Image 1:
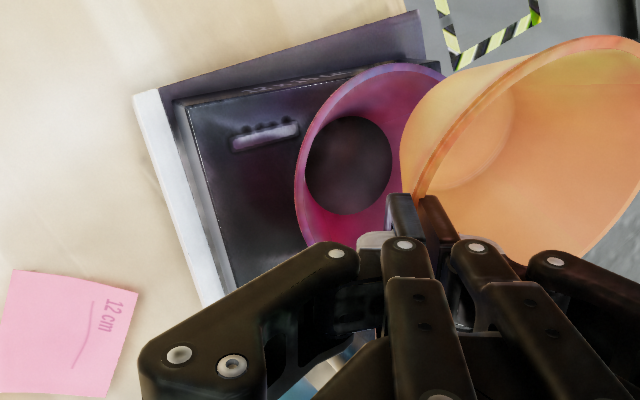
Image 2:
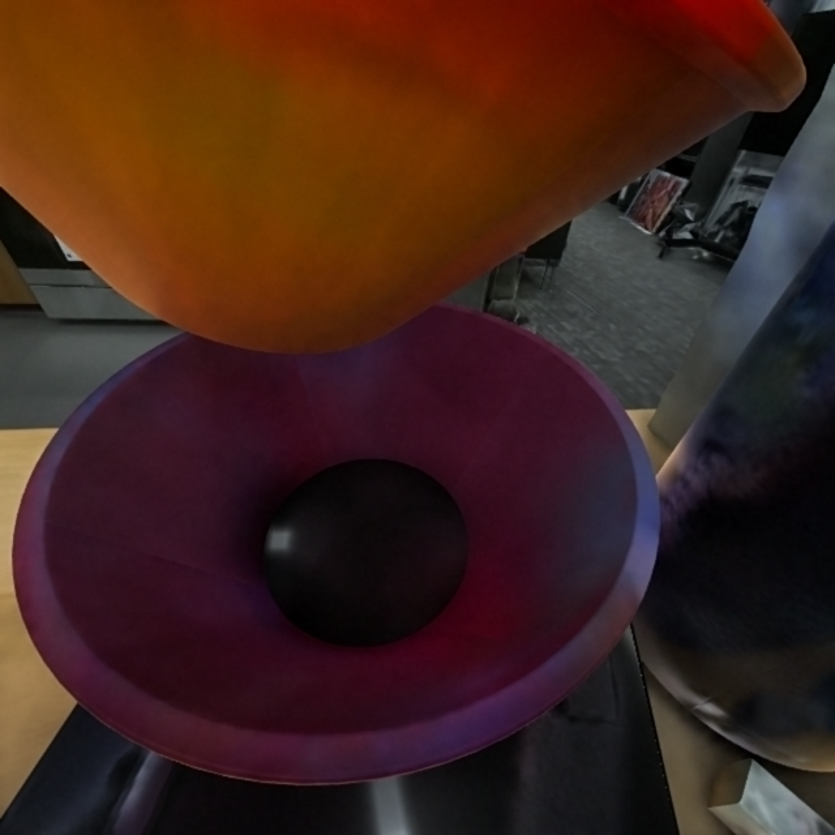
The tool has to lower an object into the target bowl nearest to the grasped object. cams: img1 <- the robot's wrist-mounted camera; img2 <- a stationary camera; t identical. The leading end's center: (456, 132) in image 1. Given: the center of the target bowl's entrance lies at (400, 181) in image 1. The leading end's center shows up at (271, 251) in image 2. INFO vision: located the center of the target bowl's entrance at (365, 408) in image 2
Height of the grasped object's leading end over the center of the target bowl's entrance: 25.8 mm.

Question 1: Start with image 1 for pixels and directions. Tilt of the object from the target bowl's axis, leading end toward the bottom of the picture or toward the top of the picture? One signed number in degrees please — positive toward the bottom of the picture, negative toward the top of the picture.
-21
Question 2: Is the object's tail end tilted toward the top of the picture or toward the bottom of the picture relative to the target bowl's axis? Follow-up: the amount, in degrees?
21° down
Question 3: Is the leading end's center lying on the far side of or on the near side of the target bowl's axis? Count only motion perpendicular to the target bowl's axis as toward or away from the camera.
Far side
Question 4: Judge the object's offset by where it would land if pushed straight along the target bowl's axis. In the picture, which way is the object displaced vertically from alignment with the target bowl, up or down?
Up
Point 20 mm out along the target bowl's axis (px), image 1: (424, 188)
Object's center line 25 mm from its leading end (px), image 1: (489, 156)
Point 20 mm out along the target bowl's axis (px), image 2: (360, 327)
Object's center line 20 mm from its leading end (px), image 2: (280, 151)
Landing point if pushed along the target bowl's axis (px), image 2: (292, 353)
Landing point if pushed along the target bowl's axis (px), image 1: (422, 129)
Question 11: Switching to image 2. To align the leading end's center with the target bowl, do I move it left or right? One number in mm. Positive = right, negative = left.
15
